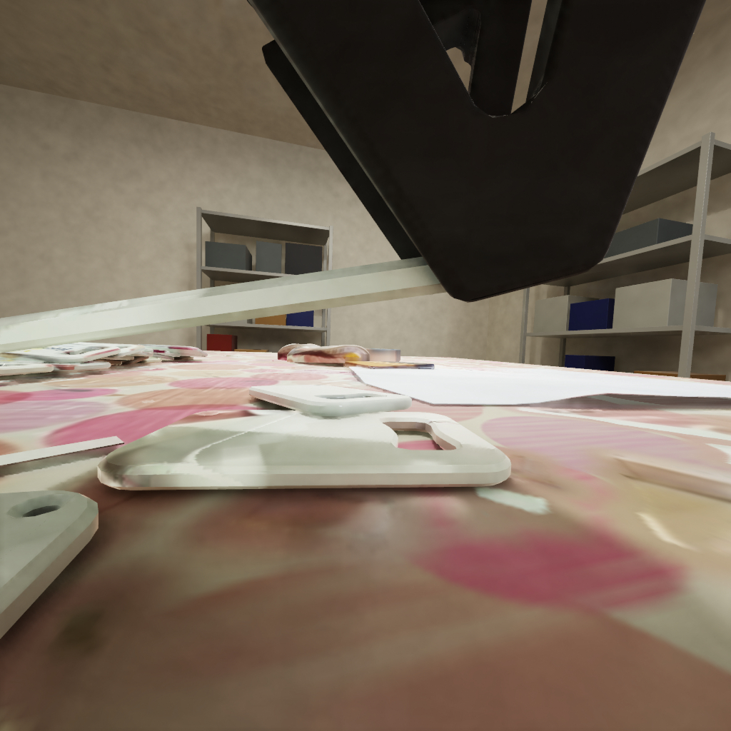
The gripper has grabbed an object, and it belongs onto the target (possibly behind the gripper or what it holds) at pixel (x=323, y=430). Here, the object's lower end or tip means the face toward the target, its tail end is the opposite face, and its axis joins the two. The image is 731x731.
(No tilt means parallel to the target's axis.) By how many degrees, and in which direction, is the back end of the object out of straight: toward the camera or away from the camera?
8°, toward the camera
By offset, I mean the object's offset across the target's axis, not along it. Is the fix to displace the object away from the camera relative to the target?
Yes
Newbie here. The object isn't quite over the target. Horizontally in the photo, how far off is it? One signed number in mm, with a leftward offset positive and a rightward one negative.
+6.7 mm
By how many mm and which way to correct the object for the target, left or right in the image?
6.7 mm right
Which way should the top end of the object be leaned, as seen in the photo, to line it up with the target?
Right
